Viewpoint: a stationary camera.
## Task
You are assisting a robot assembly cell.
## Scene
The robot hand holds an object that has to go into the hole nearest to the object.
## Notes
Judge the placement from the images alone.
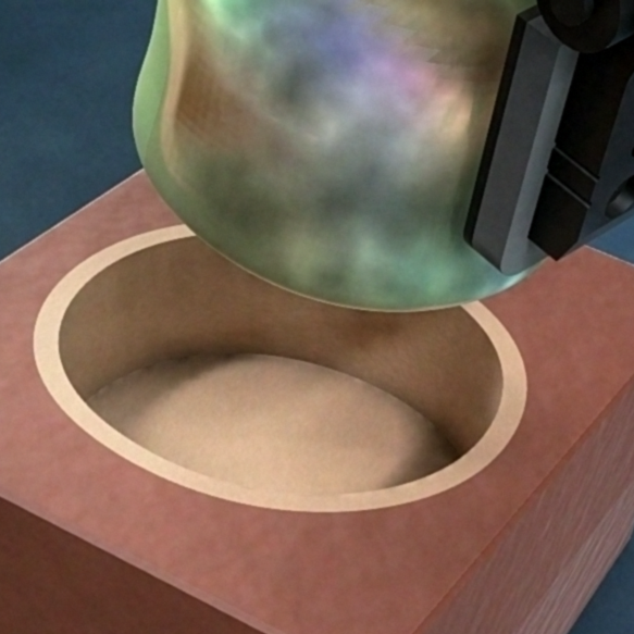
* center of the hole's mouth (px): (283, 351)
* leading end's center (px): (351, 170)
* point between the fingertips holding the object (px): (364, 78)
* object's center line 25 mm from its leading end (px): (390, 21)
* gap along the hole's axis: 29 mm
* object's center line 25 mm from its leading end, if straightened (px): (377, 6)
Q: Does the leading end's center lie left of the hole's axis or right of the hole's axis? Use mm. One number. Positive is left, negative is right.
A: -6
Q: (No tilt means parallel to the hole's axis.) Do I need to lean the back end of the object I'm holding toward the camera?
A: No.
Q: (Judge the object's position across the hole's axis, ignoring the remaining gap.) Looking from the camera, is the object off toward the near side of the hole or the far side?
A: Far side
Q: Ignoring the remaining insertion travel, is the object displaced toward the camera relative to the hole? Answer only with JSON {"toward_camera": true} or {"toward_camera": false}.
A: {"toward_camera": false}
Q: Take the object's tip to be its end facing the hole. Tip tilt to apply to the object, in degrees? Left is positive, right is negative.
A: -5°
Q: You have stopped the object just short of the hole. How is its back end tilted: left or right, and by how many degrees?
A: Right, 5°
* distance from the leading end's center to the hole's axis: 8 mm
